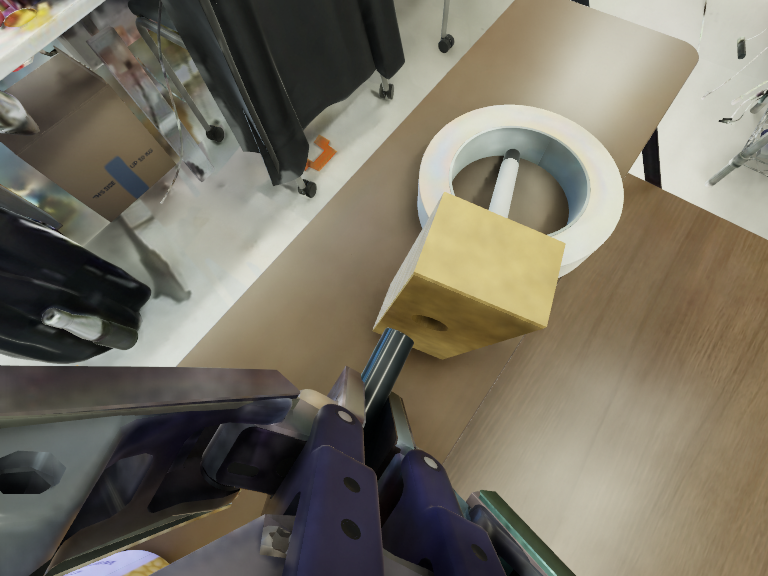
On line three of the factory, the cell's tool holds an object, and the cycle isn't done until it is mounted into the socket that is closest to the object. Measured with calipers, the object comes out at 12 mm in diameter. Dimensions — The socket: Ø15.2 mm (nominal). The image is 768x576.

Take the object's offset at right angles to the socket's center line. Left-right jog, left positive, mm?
-9 mm
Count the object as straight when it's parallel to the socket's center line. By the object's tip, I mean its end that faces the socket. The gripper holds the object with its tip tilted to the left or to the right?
The tip is tilted to the right.
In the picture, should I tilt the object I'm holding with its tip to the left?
Yes
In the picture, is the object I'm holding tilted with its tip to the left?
No
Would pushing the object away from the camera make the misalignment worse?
No
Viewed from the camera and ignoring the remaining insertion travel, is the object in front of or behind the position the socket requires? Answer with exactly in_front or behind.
in_front
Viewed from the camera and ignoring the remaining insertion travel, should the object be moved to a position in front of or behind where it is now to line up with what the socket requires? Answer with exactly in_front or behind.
behind
